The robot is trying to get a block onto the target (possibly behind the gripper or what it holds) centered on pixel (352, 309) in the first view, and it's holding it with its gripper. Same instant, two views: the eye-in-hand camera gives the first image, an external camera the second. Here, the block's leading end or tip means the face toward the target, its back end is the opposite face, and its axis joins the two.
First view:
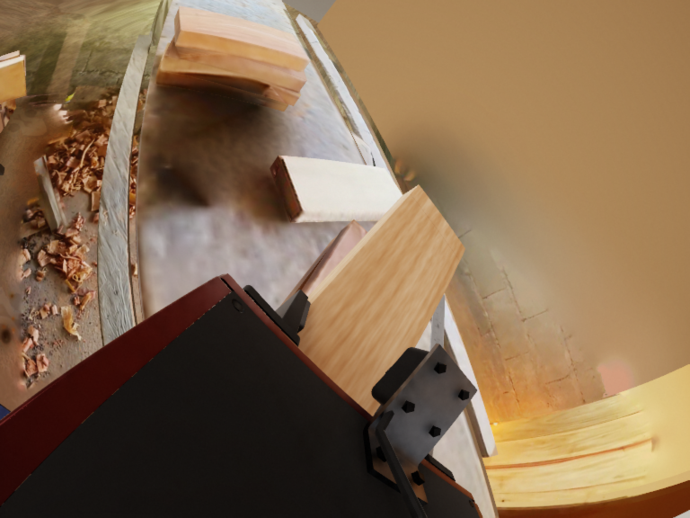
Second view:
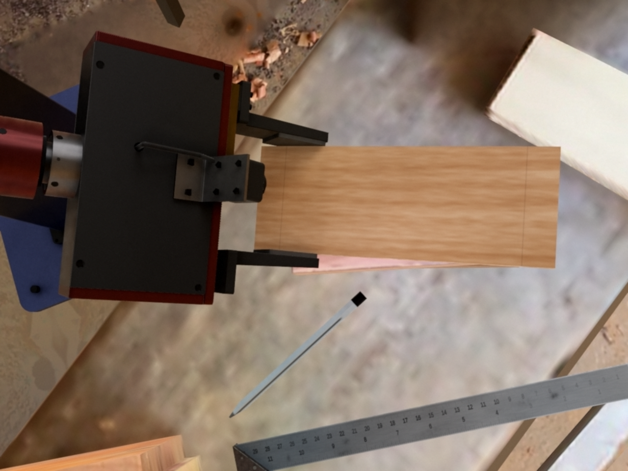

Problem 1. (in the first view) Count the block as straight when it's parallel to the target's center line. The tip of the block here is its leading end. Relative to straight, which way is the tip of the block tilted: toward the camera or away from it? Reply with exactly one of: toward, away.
away
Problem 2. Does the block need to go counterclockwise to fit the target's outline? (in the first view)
Yes
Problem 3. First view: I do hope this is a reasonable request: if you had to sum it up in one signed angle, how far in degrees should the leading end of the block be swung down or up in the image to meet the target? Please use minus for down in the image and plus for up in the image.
-7°
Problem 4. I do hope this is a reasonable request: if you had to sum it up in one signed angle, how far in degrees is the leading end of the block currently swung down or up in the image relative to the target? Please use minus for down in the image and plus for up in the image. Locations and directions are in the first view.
+7°
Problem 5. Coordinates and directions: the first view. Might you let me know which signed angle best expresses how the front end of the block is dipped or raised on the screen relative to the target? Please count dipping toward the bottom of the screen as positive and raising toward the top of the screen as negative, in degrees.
-7°
